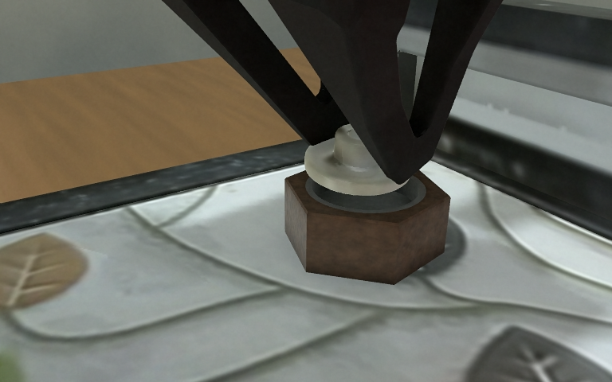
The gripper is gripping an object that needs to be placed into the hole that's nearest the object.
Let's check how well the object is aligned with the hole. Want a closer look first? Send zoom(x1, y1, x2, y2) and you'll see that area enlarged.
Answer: zoom(250, 90, 480, 320)
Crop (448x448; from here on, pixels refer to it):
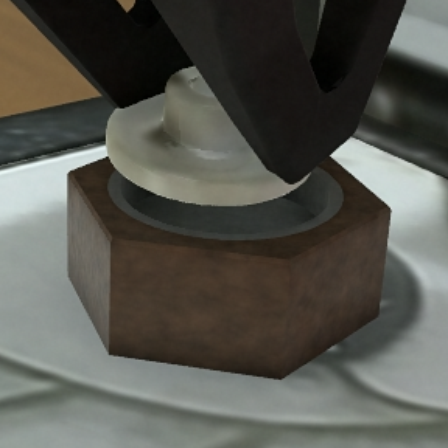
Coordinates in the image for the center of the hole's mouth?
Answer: [224, 187]
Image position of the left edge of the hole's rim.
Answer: [120, 182]
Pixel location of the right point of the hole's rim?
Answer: [330, 193]
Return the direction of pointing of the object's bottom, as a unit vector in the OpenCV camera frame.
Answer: [-0.04, 0.85, 0.53]
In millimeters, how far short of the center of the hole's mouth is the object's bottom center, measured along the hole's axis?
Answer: 6.8 mm
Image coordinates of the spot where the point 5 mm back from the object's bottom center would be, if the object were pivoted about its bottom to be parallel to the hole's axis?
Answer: [210, 122]
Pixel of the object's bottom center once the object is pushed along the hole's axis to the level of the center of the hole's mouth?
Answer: [207, 197]
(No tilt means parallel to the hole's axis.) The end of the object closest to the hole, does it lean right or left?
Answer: It leans left.
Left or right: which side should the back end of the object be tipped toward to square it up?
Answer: Left
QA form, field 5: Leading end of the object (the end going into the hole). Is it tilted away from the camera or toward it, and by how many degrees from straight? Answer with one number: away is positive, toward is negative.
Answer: 7.2°
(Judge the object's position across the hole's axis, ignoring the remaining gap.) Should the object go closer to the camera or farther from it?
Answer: Farther
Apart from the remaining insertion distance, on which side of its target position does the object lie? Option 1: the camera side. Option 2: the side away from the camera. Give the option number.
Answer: 1
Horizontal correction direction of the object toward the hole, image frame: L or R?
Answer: R
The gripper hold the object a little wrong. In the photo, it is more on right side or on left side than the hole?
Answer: Left side
